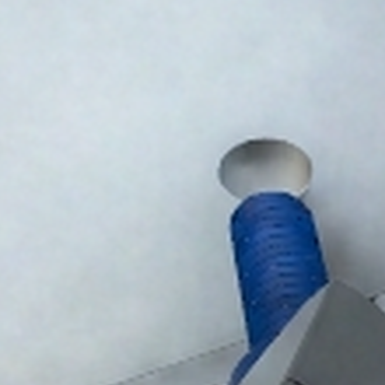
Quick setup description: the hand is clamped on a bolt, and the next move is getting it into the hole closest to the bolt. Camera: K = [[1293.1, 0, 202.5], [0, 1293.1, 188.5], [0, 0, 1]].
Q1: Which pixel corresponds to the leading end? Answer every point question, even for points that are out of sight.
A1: (271, 222)

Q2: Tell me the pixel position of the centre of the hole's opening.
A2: (265, 173)

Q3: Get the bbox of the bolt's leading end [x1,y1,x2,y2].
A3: [229, 190, 313, 253]

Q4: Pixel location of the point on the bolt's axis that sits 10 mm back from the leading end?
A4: (285, 294)

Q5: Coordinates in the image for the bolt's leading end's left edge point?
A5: (228, 226)

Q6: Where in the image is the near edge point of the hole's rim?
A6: (264, 139)

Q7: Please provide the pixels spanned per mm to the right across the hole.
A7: 10.2

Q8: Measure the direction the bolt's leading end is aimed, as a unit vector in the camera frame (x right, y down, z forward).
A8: [-0.09, -0.64, 0.76]

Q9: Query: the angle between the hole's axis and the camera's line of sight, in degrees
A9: 45°

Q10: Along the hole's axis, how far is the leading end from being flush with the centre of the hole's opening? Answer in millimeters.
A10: 3.5 mm

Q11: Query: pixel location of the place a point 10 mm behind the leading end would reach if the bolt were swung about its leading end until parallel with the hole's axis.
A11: (273, 301)

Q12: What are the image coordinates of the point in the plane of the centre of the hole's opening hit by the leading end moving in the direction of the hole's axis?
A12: (270, 197)

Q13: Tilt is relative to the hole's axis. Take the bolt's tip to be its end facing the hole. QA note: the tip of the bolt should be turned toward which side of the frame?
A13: Right

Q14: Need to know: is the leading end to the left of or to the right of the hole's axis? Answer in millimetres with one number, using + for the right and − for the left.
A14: 0.5

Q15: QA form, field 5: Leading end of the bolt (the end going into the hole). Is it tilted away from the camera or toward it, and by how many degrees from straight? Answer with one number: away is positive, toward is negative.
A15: 5°

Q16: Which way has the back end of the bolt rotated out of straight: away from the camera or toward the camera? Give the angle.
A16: Toward the camera, 5°

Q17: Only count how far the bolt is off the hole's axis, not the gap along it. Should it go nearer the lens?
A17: Yes
